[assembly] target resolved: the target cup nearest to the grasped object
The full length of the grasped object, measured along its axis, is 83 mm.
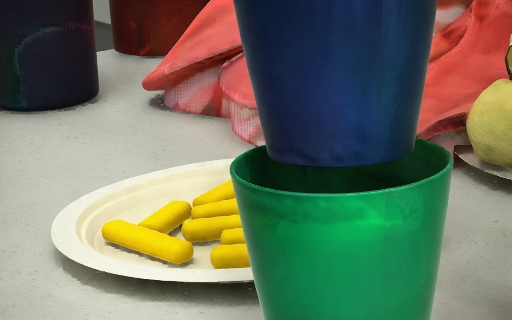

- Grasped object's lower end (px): (340, 151)
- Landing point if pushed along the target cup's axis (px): (341, 161)

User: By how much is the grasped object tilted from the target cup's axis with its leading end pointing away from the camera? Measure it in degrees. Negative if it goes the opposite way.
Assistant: -3

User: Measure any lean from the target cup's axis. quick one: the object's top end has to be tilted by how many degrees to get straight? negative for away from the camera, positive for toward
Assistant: +3°
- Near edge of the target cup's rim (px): (342, 193)
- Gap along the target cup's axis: 3.6 mm
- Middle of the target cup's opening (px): (341, 161)
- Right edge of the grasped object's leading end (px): (414, 149)
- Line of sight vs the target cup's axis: 74°
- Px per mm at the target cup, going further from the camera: 0.8
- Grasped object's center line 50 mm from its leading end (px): (336, 9)
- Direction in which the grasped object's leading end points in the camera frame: [0.04, 0.97, 0.22]
